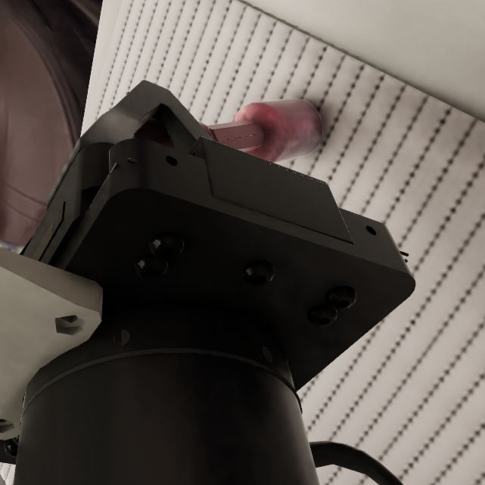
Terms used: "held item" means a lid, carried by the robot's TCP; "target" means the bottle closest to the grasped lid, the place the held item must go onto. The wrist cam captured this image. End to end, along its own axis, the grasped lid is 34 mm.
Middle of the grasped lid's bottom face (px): (199, 143)
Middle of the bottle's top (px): (205, 142)
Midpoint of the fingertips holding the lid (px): (141, 114)
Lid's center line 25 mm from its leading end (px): (143, 137)
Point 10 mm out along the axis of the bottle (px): (187, 145)
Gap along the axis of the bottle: 3.4 mm
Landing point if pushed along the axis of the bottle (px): (205, 142)
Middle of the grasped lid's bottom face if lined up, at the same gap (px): (199, 143)

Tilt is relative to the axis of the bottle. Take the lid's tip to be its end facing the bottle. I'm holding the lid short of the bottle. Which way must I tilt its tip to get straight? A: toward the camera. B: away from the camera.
B

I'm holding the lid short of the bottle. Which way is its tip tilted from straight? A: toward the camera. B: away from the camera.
A

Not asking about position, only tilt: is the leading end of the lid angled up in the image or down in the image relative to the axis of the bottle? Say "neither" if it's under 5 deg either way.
Down

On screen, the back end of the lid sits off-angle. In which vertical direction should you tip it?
Down
